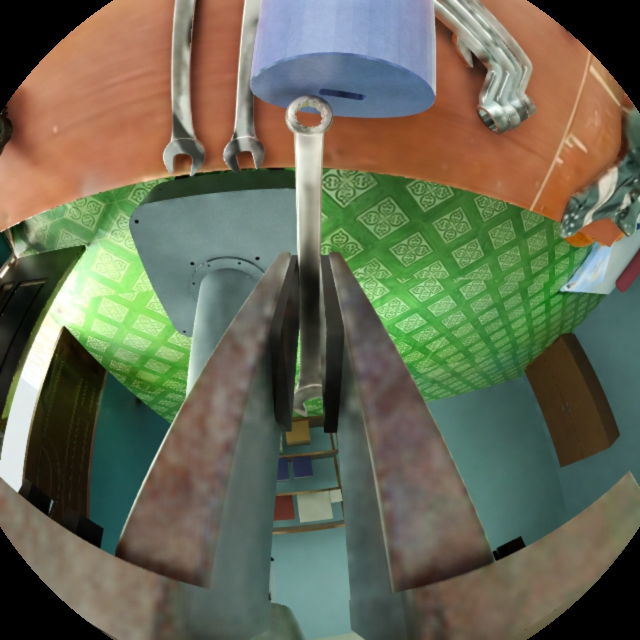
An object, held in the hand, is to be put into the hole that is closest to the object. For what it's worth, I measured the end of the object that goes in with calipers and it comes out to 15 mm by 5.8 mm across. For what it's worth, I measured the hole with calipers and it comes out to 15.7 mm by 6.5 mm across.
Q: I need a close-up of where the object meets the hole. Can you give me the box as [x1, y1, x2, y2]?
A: [190, 10, 420, 240]
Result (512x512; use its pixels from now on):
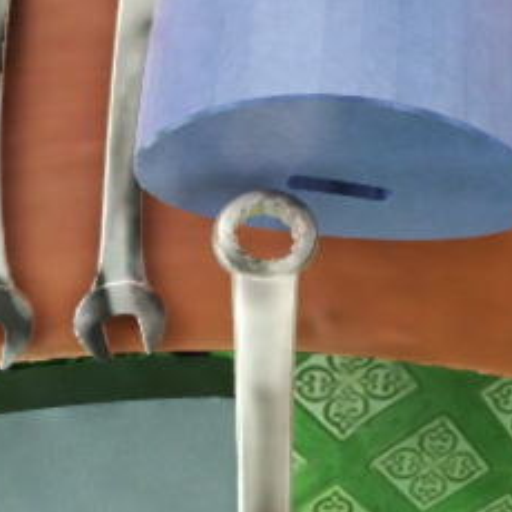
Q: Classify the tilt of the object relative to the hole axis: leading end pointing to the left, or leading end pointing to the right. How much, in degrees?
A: Left, 3.7°
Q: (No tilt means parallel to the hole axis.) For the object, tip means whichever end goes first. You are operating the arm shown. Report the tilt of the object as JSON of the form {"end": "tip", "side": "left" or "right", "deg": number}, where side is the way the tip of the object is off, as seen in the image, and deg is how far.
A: {"end": "tip", "side": "left", "deg": 3.7}
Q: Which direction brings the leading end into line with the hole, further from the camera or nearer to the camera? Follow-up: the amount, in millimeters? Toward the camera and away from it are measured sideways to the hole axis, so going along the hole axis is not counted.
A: Further, 4 mm
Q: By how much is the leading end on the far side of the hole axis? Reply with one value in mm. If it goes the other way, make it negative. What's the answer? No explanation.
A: -4
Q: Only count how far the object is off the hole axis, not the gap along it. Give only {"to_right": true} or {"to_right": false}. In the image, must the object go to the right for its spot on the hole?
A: {"to_right": true}
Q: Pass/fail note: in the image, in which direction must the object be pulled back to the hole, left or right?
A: Right
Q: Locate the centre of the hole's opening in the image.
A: (339, 187)
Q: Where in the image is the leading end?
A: (265, 192)
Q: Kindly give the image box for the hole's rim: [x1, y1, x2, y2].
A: [283, 174, 396, 202]
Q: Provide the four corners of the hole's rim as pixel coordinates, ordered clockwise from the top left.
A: (291, 174), (396, 190), (382, 202), (283, 187)
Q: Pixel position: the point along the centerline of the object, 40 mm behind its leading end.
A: (266, 447)
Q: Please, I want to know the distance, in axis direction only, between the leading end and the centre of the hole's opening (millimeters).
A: 3 mm
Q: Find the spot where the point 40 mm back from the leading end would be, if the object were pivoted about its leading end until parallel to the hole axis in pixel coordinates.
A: (248, 446)
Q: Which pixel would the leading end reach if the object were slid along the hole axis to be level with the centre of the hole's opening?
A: (266, 175)
